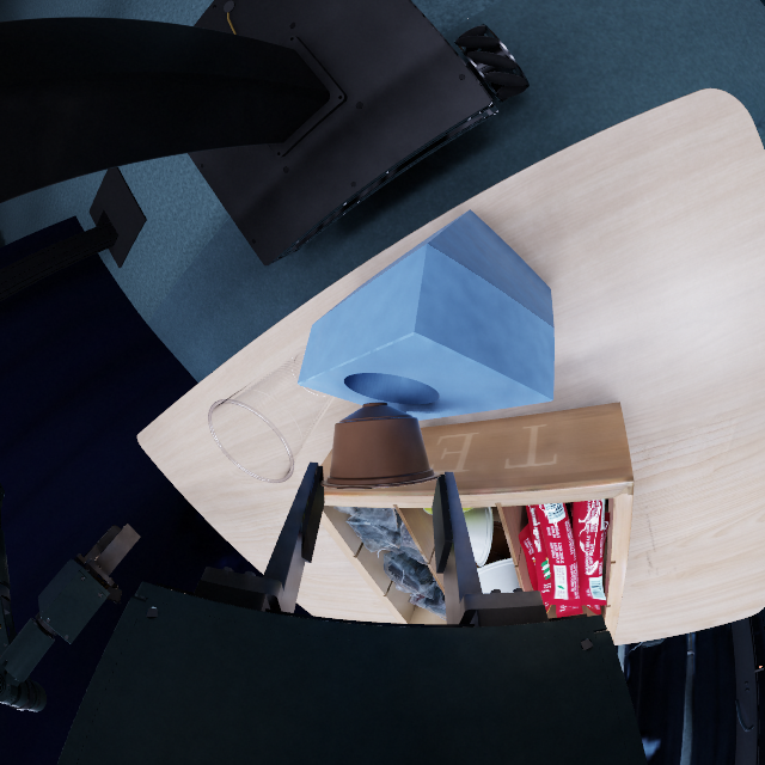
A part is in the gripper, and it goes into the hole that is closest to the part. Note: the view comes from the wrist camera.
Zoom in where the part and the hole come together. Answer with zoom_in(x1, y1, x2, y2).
zoom_in(240, 320, 480, 560)
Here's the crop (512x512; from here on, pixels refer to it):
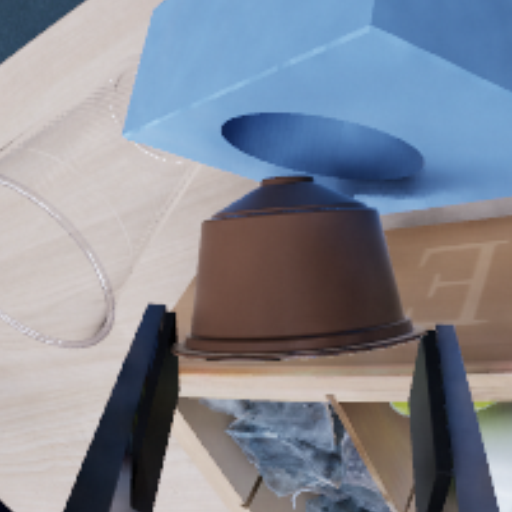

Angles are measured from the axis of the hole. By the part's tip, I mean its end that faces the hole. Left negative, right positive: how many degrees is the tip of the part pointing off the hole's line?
-14°

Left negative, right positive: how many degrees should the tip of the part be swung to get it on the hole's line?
14°

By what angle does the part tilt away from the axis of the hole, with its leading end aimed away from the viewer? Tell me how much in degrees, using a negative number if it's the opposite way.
-9
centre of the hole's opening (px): (322, 149)
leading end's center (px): (287, 177)
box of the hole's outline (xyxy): [220, 112, 424, 179]
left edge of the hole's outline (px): (220, 131)
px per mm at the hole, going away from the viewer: 1.3
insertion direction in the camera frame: [0.17, -0.94, 0.29]
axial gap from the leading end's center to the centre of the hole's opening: 7 mm
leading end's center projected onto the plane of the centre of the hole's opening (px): (292, 145)
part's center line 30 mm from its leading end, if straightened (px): (262, 316)
